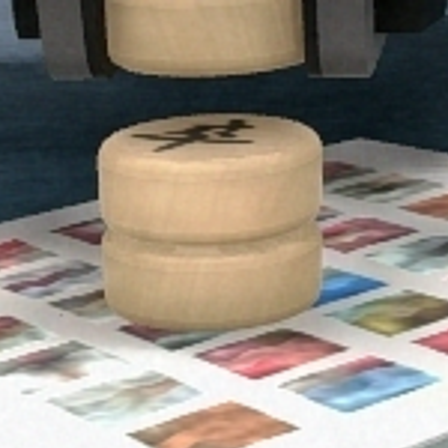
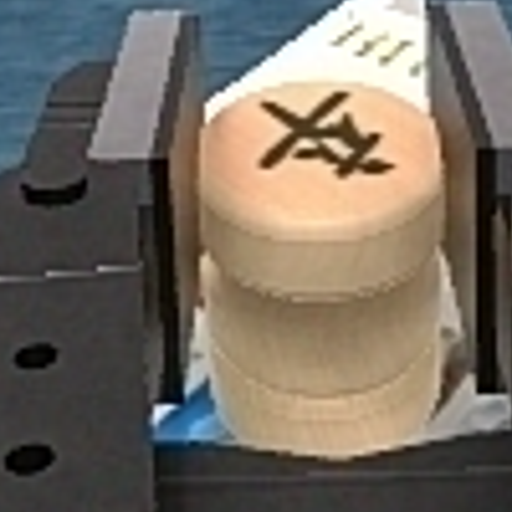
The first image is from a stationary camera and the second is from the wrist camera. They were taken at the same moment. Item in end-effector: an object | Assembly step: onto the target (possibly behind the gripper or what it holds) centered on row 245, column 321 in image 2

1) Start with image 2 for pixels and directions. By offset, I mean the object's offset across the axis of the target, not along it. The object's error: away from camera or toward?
Toward the camera.
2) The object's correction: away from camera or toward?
Away from the camera.
